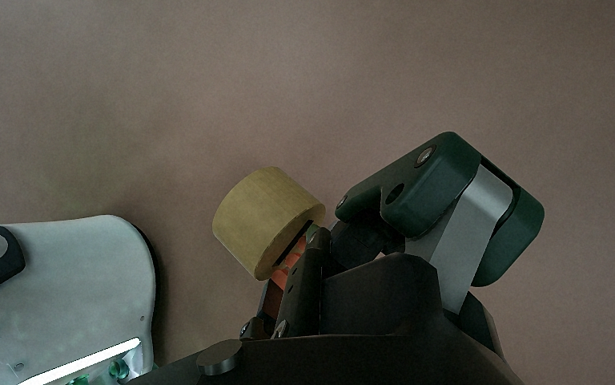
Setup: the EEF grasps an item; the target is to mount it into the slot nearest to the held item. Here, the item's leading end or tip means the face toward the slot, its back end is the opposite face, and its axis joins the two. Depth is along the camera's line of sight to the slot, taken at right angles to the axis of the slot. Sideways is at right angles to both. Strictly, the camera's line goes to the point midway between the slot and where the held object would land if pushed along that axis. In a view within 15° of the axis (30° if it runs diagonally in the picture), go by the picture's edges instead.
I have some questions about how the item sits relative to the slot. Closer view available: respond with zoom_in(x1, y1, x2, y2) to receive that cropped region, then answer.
zoom_in(240, 190, 350, 300)
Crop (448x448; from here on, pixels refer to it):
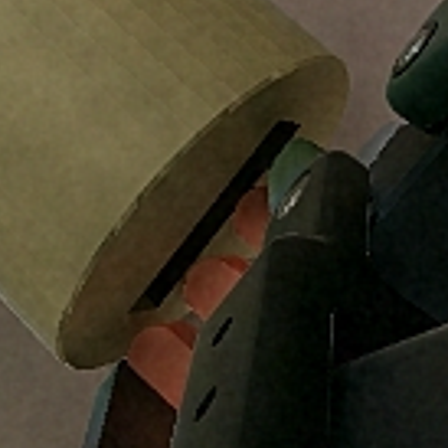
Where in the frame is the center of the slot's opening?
(215, 217)
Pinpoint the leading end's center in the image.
(197, 265)
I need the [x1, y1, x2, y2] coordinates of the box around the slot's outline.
[126, 119, 302, 313]
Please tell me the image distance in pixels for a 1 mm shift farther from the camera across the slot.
2.1
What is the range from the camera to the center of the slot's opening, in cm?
16.8 cm
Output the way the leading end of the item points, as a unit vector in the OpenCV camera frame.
[-0.72, -0.59, 0.36]
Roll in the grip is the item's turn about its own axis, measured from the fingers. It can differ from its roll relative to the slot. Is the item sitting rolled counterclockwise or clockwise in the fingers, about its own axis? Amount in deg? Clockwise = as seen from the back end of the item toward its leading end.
1° clockwise
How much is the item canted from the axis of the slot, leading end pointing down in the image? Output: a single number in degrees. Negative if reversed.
0
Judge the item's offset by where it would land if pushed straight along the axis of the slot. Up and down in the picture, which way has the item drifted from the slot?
Down
